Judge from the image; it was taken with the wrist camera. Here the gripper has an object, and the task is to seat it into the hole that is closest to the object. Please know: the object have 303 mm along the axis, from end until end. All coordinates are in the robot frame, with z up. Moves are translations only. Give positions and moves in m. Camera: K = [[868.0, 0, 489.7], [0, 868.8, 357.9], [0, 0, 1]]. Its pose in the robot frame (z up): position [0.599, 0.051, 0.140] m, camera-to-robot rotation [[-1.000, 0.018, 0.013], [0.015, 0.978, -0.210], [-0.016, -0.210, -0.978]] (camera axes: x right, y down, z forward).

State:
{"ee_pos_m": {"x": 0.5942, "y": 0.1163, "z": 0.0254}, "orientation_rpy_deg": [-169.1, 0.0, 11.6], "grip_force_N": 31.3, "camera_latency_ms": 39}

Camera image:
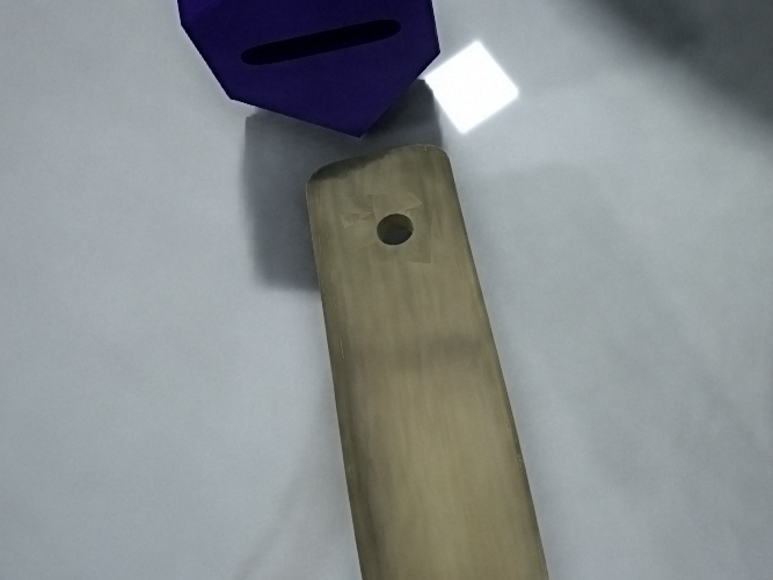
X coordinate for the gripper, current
0.5942 m

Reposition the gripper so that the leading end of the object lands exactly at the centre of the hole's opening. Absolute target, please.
{"x": 0.6015, "y": 0.1010, "z": 0.0396}
